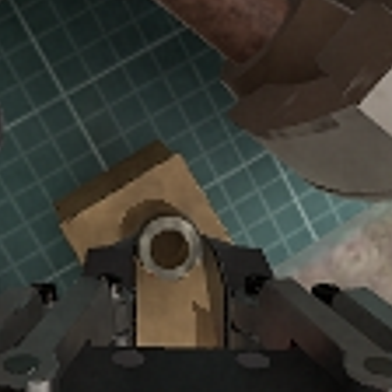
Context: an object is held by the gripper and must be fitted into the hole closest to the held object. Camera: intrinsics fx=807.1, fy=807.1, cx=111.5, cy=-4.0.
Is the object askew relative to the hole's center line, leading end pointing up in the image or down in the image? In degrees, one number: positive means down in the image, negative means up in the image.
-6
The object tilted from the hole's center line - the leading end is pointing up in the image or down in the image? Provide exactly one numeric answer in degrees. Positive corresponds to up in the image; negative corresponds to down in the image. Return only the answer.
6
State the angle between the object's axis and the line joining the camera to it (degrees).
10°
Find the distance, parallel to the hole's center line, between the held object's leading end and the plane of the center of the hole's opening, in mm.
Unclear from nearly end-on: probably 0 to 26 mm. A side view would settle it.
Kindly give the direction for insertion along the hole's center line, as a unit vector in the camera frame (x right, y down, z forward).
[-0.03, 0.22, 0.98]
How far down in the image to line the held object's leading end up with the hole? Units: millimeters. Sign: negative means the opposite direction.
-1
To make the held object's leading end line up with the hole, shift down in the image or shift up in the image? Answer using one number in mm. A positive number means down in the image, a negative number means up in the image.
-1
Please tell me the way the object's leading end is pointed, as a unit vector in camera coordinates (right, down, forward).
[0.02, 0.12, 0.99]
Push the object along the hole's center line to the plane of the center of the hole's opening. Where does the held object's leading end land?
[165, 238]
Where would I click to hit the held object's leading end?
[167, 240]
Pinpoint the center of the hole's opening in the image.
[154, 234]
